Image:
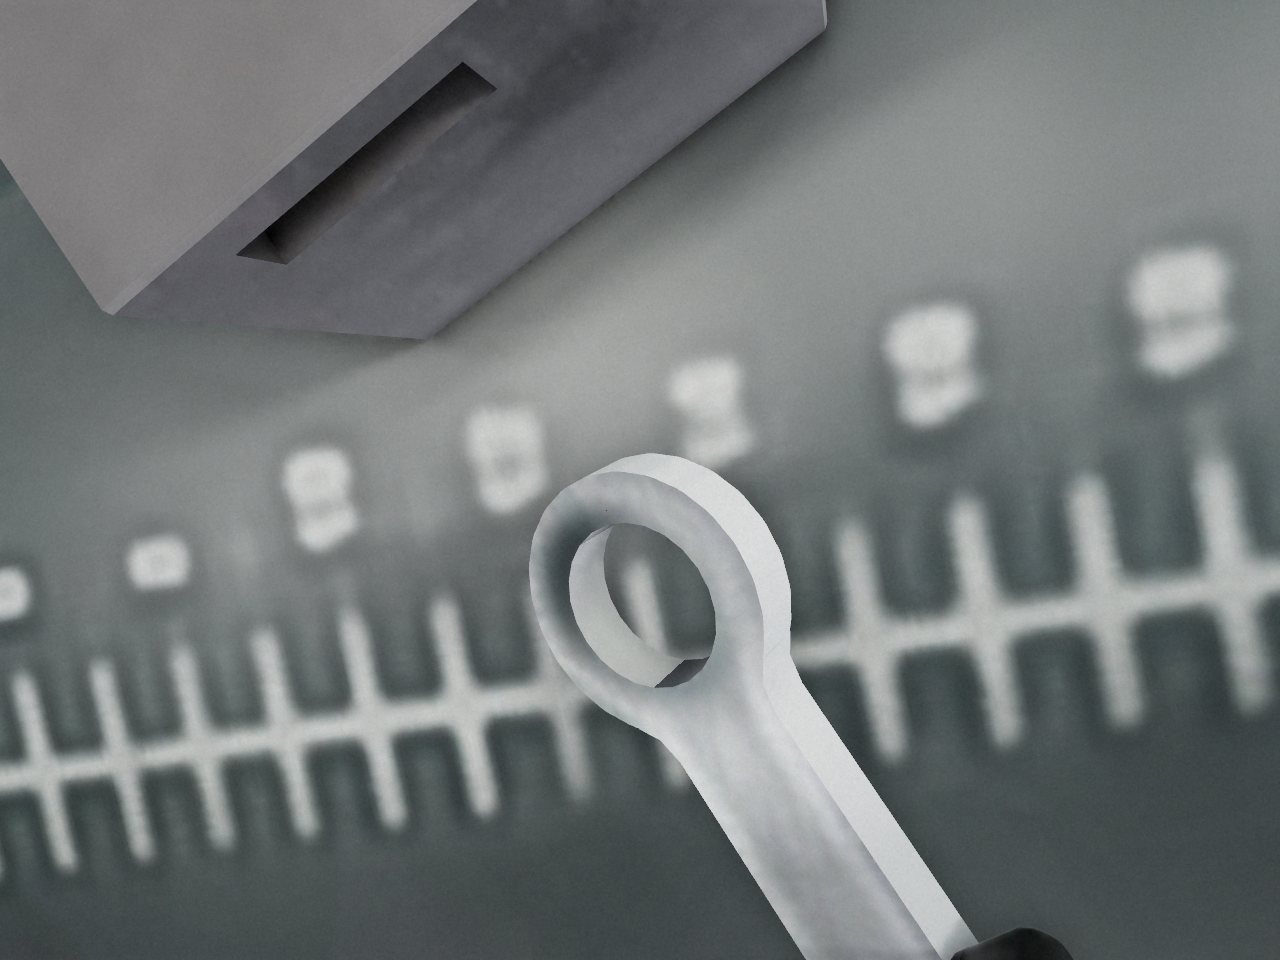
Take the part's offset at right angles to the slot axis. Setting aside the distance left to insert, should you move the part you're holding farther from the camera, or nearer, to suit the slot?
Nearer
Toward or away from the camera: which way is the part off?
Away from the camera
